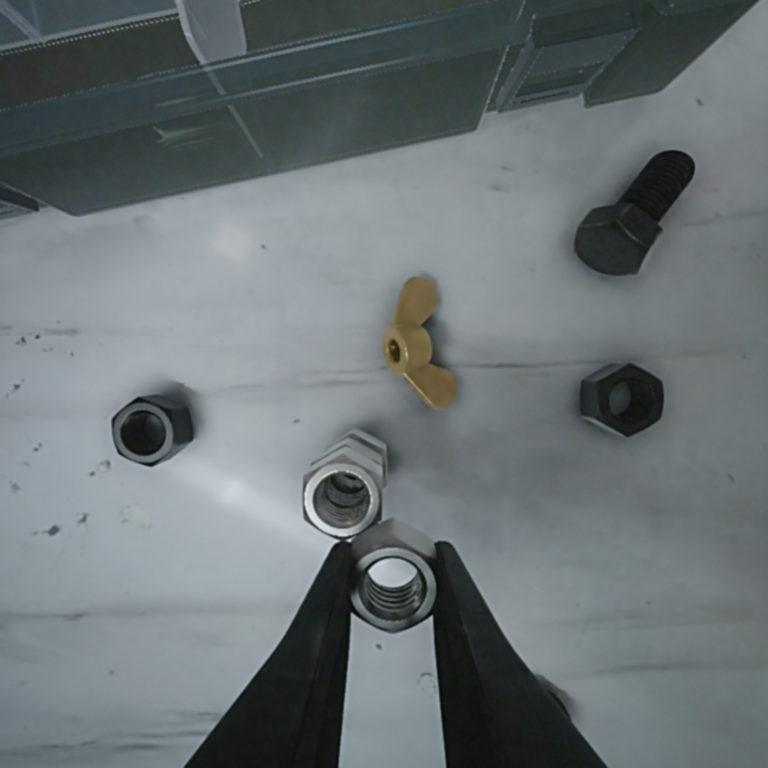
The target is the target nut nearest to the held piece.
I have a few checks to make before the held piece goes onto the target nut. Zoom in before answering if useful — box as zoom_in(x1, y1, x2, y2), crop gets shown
zoom_in(230, 340, 580, 690)
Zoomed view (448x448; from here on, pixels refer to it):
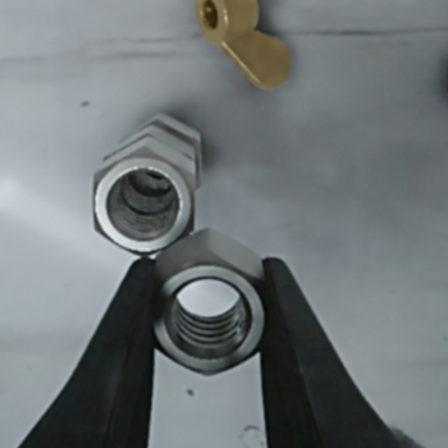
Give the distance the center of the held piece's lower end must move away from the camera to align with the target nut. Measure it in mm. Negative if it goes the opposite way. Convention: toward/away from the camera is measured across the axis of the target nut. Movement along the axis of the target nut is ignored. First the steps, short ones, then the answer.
Leading end at (208, 282), target nut at (142, 204)
Gap along the axis ≈ 4.2 mm
Pushed straight on, it lands at (208, 271)
Its miss has a component of 56.5 px away from the camera
Scale that way ≈ 4.23 px/mm
Offset = 56.5 / 4.23 = 13.4 mm
Final answer: -13.4
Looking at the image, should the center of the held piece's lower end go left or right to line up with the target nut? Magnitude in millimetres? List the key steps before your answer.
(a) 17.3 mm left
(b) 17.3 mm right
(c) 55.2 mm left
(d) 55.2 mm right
Leading end at (208, 282), target nut at (142, 204)
Gap along the axis ≈ 4.2 mm
Pushed straight on, it lands at (208, 271)
Its miss has a component of 75.1 px right
Scale that way ≈ 4.35 px/mm
Offset = 75.1 / 4.35 = 17.3 mm
Final answer: a
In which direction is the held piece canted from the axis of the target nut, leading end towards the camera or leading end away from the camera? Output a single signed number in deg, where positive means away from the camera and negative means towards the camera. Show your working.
If it were straight, the held piece would be seen about 30° from end-on
It's seen about 32° from end-on
Its rear end leans 32 - 30 = 2° away from the camera, so its leading end points towards the camera
Final answer: -2
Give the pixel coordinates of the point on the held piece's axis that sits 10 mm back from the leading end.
(208, 311)
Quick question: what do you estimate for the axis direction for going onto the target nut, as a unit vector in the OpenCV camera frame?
[0.02, -0.06, 1.00]
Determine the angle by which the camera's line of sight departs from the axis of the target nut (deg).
23°
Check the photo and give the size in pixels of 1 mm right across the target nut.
4.4
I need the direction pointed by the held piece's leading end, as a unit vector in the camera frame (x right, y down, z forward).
[0.03, -0.10, 1.00]
